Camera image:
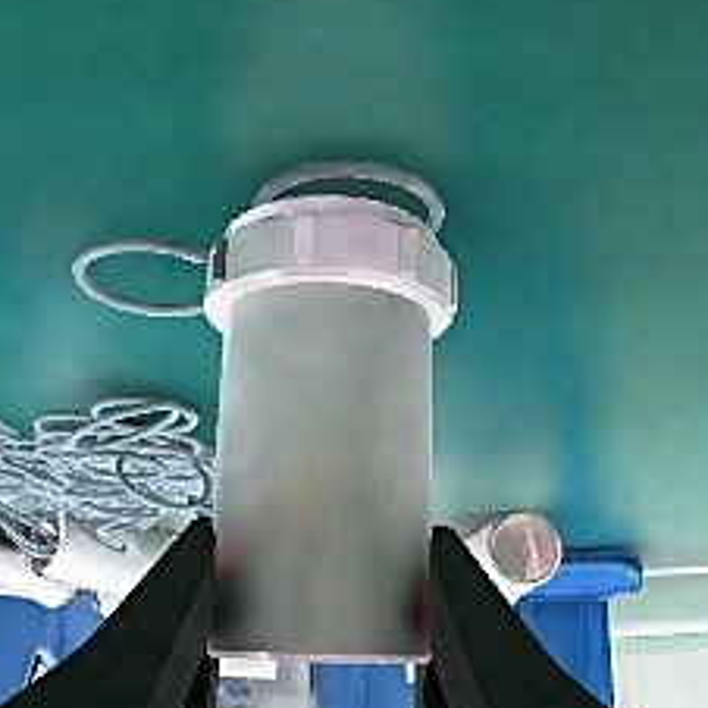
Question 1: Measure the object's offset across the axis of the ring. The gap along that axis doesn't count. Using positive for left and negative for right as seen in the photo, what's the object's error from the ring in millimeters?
+2.0 mm
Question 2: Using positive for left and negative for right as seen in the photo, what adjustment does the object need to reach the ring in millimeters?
-2.0 mm
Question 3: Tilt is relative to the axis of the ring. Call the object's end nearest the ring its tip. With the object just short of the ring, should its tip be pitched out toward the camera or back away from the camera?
Back away from the camera
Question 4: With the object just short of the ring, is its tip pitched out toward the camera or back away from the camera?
Out toward the camera
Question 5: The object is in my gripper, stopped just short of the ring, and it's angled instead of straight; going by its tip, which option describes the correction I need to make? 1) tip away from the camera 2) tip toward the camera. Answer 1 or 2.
1
